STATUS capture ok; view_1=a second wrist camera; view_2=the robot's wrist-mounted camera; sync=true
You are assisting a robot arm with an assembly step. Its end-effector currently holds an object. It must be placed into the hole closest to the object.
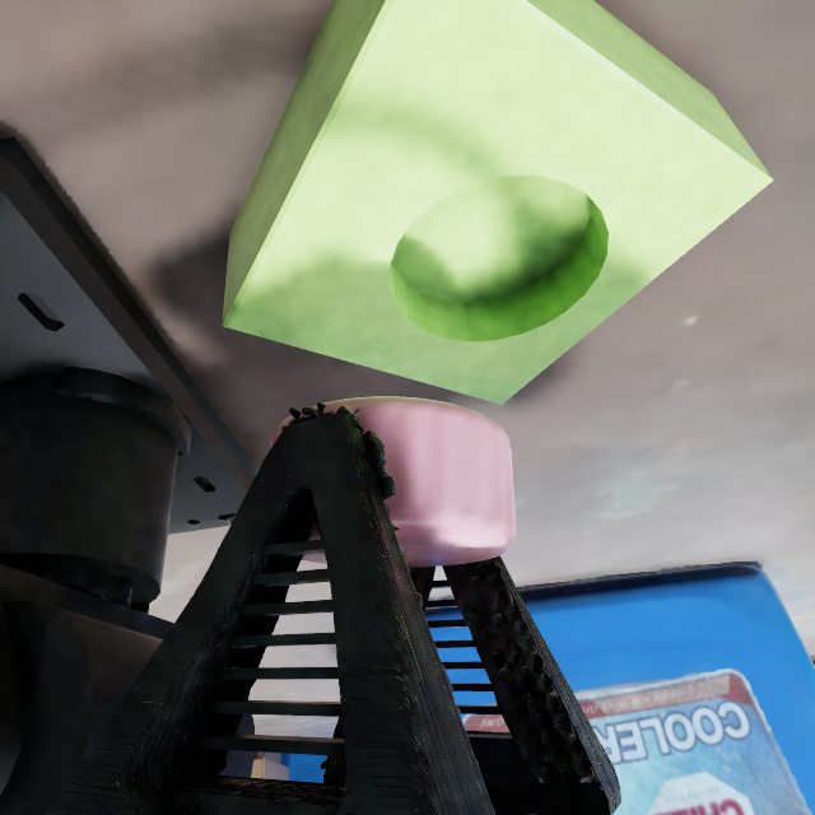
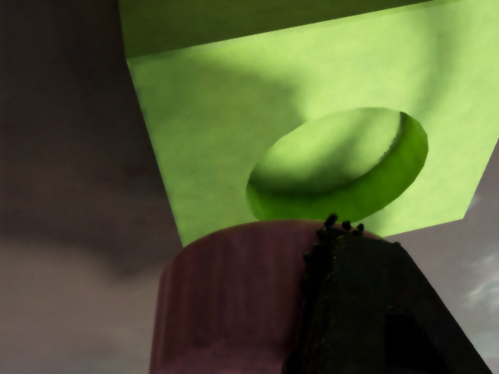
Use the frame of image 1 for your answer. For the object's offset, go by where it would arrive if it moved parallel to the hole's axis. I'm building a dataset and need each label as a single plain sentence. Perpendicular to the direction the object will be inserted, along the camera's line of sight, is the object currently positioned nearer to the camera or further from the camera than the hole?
It is positioned further from the camera.
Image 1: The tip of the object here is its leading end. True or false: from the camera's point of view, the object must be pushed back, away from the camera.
False
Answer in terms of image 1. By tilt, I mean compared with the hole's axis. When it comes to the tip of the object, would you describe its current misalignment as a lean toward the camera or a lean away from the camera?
Toward
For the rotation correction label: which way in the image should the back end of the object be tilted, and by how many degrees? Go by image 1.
Right, 7.9°
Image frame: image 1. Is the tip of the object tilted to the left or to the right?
The tip is tilted to the right.
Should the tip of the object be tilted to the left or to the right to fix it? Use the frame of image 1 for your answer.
The tip should be tilted to the left.
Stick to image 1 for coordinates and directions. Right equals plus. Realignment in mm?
32.2 mm
